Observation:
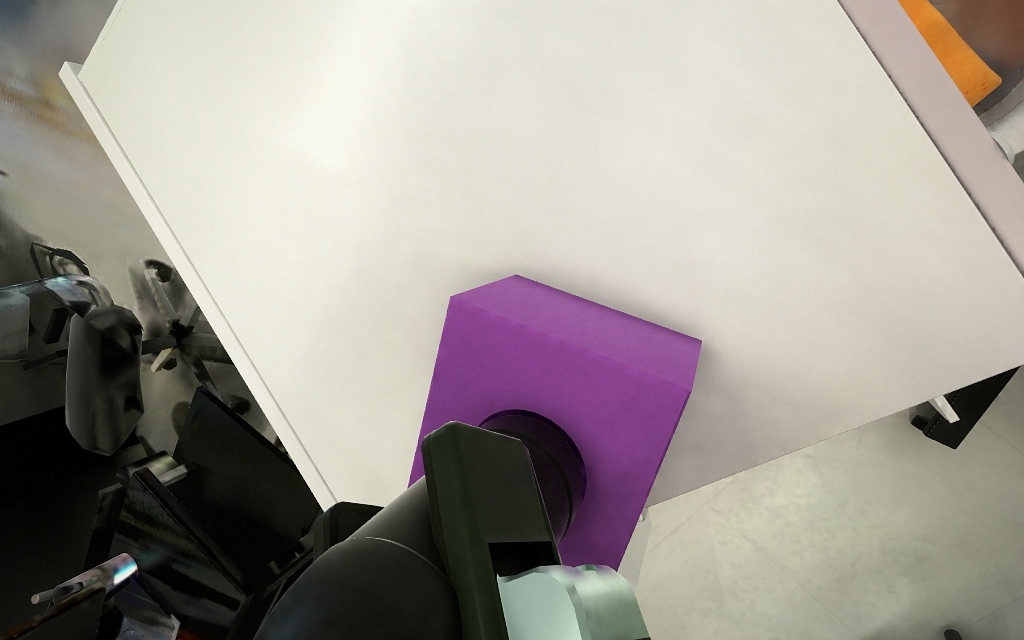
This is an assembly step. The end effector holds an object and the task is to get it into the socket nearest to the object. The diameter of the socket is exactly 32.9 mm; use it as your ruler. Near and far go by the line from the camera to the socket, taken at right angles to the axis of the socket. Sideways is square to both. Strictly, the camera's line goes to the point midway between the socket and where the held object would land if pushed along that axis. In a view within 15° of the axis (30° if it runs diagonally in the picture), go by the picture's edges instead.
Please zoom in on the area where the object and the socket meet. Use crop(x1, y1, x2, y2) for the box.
crop(360, 290, 710, 640)
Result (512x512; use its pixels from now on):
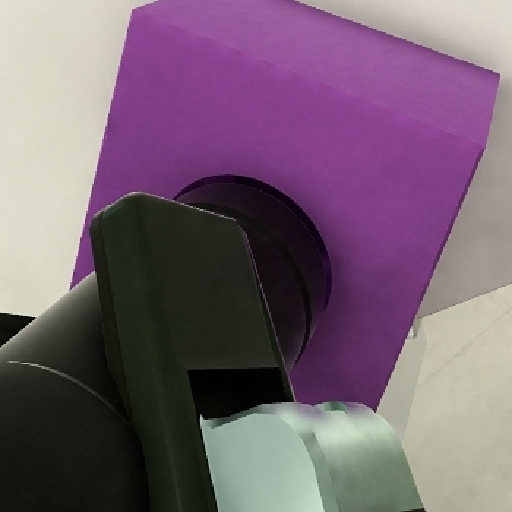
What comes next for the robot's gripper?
Swing the object's back end 3 degrees farther from the camera, pivoting on its leading end. Then push it straight in.
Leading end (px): [239, 267]
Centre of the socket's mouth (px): [240, 263]
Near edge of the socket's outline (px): [290, 198]
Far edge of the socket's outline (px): [195, 322]
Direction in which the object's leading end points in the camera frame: [0.37, -0.15, 0.92]
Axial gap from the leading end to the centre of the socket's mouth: 1.0 mm
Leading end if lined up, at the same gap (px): [238, 266]
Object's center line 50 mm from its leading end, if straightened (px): [76, 480]
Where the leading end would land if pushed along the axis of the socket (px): [241, 265]
